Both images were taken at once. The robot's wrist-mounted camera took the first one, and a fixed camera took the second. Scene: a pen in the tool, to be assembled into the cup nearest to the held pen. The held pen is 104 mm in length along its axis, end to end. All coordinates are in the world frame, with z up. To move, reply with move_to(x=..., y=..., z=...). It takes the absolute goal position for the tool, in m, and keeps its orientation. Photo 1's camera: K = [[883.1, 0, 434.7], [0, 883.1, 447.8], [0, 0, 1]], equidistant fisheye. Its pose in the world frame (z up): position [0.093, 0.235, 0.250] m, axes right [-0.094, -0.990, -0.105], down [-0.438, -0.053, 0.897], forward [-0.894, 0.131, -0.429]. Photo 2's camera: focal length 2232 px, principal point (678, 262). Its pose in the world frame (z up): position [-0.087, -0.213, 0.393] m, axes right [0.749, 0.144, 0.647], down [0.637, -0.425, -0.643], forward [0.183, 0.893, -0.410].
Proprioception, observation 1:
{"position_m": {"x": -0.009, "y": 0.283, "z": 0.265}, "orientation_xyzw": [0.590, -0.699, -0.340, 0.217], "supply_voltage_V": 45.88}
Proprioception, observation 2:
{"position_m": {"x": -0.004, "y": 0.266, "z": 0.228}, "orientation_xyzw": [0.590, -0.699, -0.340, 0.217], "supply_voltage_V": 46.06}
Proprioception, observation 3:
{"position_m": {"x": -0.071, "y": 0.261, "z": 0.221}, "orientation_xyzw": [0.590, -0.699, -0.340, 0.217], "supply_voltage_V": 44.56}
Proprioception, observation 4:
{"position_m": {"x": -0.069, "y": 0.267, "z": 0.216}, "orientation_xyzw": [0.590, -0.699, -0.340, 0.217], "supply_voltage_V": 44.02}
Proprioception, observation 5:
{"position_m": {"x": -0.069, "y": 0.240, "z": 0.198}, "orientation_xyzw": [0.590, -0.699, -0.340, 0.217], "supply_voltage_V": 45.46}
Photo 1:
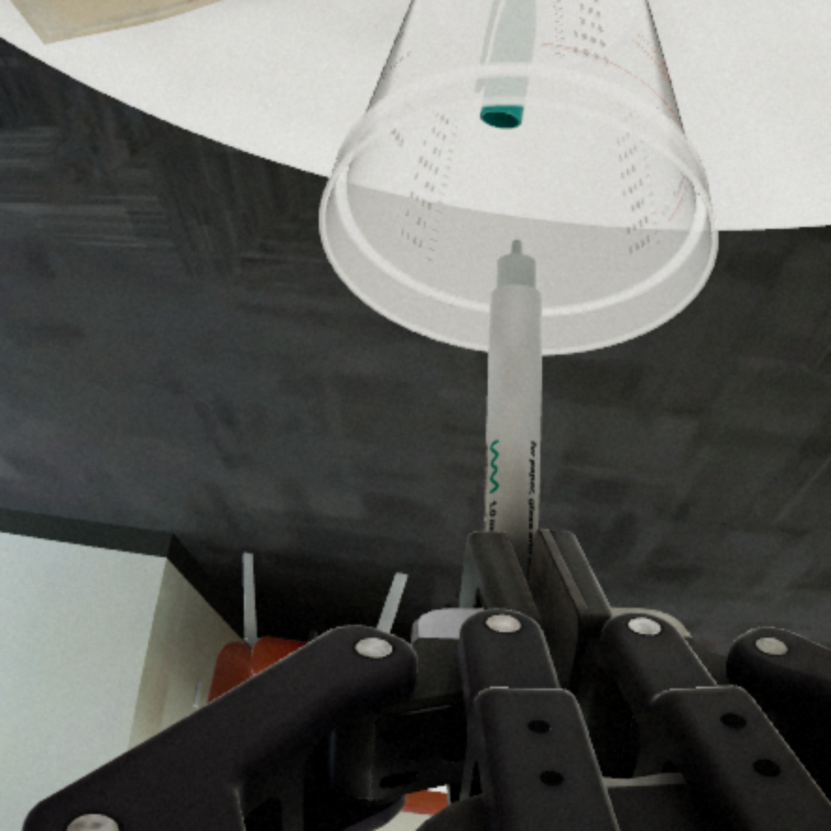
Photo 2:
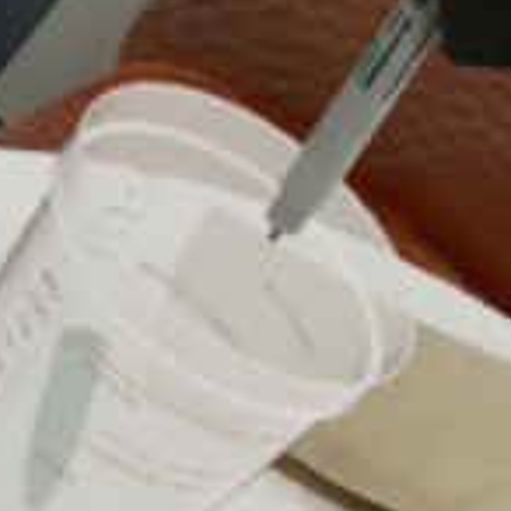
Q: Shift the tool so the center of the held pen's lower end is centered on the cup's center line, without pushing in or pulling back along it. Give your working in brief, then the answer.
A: Now at {"x": -0.069, "y": 0.240, "z": 0.198}
Move by {"x": -0.004, "y": 0.000, "z": 0.000}
x: -0.069 - 0.004 = -0.073
y: 0.240 + 0.000 = 0.240
z: 0.198 + 0.000 = 0.198
Final answer: move_to(x=-0.073, y=0.240, z=0.198)
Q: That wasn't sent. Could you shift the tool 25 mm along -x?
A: move_to(x=-0.094, y=0.240, z=0.198)
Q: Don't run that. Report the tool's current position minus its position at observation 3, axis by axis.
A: {"x": 0.002, "y": -0.021, "z": -0.023}
